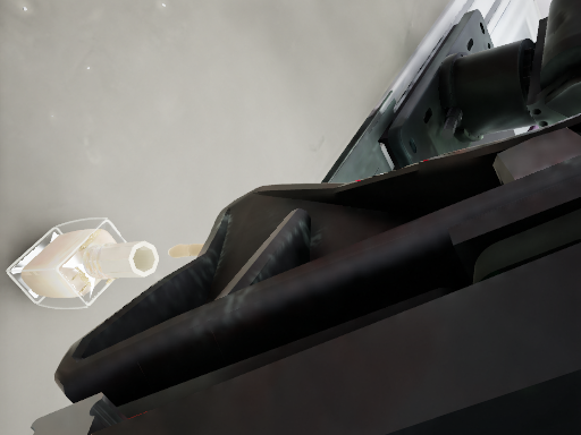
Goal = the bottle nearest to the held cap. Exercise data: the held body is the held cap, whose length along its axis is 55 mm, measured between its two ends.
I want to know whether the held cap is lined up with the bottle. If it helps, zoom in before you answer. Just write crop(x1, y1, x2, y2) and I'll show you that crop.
crop(120, 180, 280, 340)
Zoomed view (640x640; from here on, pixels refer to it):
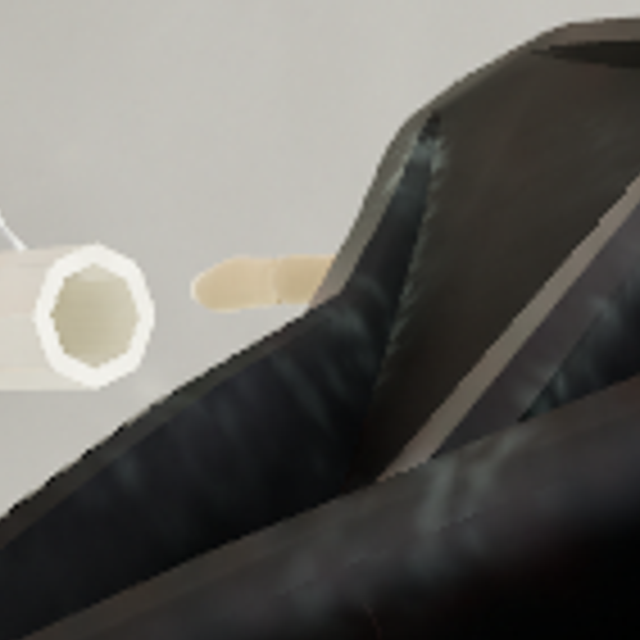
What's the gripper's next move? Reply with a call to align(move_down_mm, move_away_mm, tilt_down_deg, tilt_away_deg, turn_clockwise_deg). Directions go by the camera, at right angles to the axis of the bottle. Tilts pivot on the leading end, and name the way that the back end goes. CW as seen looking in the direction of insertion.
align(1.7, 3.5, 0, 2, 0)
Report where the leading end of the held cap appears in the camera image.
[203, 286]
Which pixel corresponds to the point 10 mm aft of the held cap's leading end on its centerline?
[289, 280]
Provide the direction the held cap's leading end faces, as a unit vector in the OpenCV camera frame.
[-0.73, 0.08, 0.68]
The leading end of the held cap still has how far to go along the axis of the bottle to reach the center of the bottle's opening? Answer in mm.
18.1 mm
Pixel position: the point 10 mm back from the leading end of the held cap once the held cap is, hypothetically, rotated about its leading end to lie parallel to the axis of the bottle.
[292, 280]
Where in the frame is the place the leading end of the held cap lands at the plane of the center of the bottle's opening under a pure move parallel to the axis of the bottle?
[56, 296]
